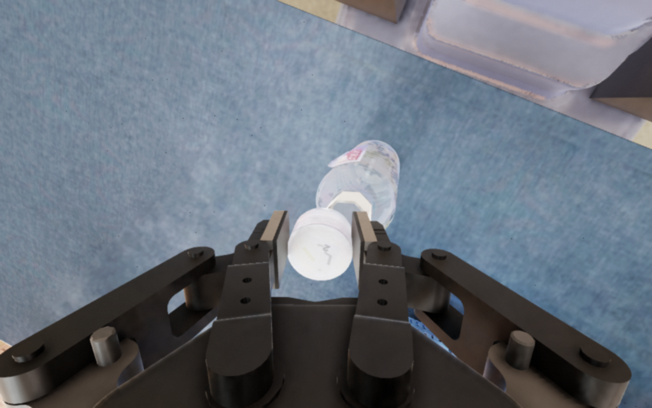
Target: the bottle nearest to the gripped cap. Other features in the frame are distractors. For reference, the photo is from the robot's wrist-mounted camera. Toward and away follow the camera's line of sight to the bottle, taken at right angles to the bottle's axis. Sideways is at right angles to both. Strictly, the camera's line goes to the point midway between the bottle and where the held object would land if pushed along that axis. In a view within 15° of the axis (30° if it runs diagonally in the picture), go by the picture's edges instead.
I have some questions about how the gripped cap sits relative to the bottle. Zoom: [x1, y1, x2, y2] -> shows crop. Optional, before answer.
[240, 140, 380, 280]
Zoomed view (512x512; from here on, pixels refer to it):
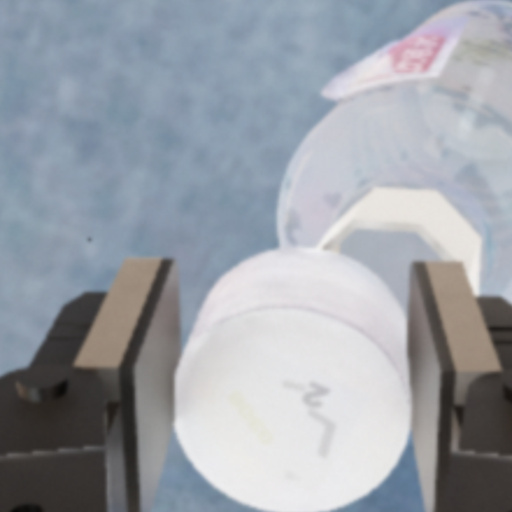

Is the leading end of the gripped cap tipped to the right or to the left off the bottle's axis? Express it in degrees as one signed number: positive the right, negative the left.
-9.6
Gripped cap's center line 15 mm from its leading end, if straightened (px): [277, 386]
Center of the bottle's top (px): [384, 299]

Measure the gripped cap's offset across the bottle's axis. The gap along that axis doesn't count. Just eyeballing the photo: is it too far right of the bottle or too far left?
It's too far left.

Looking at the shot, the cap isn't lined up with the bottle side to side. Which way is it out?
Left
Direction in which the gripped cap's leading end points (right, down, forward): [0.08, -0.37, 0.92]
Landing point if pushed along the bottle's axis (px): [317, 321]
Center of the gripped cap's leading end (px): [303, 343]

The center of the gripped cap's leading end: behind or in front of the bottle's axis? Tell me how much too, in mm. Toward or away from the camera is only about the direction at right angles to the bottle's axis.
9.1 mm behind

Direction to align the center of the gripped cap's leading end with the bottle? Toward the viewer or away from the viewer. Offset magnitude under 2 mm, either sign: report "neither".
Toward
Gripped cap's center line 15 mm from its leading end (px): [293, 393]
